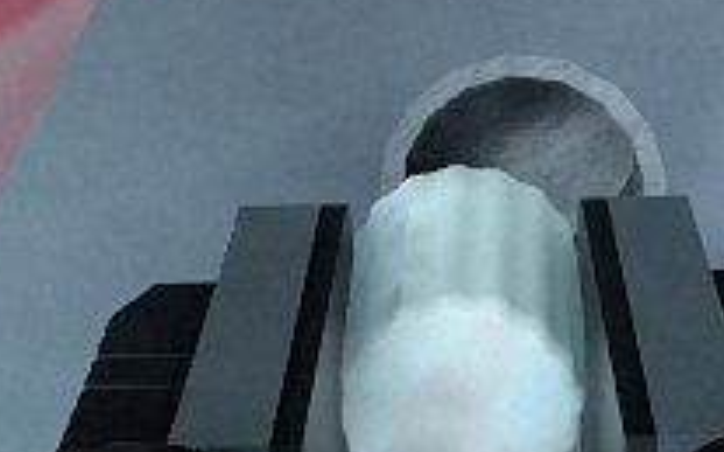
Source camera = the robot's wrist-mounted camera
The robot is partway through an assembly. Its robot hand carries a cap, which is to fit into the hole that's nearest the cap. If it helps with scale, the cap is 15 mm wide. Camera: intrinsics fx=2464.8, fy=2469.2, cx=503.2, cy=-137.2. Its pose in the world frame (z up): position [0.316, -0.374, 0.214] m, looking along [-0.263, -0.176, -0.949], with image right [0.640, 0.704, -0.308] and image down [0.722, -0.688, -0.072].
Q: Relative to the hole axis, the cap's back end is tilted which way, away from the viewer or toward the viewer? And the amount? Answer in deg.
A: 4° away

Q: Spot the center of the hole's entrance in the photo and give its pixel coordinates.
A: (522, 191)

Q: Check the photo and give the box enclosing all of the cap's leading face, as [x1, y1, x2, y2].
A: [349, 160, 580, 369]

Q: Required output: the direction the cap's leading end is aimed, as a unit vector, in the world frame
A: [-0.47, 0.04, -0.88]

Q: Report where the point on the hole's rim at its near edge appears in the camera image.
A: (527, 75)

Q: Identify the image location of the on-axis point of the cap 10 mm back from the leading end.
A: (463, 340)

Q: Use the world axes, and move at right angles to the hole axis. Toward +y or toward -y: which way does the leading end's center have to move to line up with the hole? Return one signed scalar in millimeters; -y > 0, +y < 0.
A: -2.4

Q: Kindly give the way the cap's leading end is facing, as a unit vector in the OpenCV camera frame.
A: [0.00, -0.30, 0.95]

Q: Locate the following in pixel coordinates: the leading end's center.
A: (465, 266)

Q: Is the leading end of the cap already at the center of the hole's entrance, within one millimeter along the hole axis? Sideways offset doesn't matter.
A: no

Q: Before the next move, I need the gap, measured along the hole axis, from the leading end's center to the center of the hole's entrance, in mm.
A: 14.3

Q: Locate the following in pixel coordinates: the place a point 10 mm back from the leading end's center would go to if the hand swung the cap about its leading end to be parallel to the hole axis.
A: (460, 330)

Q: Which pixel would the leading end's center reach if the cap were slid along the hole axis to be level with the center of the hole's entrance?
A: (471, 187)
